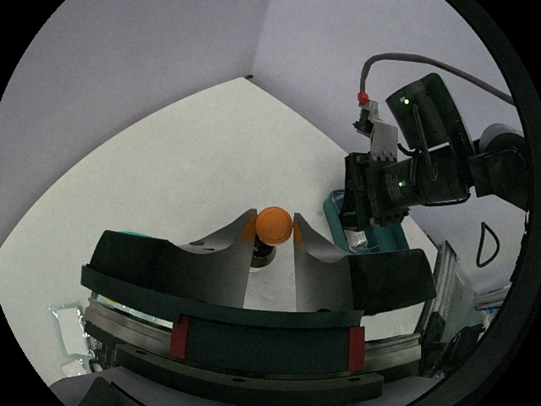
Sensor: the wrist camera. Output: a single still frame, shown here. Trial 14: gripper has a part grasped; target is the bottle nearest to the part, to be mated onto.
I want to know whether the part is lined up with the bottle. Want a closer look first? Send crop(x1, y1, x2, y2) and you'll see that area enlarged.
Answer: crop(240, 190, 340, 290)
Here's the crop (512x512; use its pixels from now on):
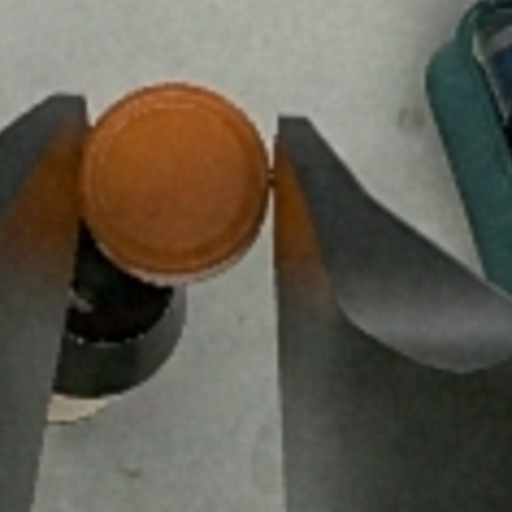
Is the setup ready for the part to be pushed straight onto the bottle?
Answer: Not yet. Tilt the part's upper end 17° right and 11° up in the image, pivoting on its leading end. Move the part 2.8 mm left and 1.0 mm down in the image. Then guide it straight on.
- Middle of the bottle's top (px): (120, 249)
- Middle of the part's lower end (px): (176, 194)
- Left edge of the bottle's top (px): (55, 244)
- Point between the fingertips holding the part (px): (176, 90)
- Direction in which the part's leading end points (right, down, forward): [0.05, 0.27, 0.96]
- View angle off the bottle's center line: 20°
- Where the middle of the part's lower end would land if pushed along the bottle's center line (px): (135, 245)
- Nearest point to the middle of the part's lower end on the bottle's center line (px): (159, 198)
